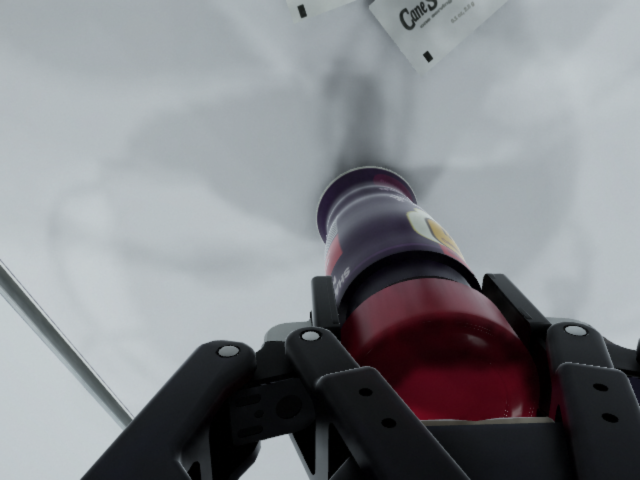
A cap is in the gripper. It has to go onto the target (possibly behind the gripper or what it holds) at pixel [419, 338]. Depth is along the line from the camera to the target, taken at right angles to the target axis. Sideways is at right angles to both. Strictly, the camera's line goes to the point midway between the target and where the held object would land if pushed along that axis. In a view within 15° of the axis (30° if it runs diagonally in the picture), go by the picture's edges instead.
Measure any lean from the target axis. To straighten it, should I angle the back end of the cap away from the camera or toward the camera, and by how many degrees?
Away from the camera, 4 degrees
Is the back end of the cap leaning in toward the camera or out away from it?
toward
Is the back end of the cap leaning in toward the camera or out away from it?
toward
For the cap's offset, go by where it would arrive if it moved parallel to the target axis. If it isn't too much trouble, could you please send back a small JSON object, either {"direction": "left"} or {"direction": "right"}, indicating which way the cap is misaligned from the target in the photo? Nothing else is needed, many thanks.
{"direction": "left"}
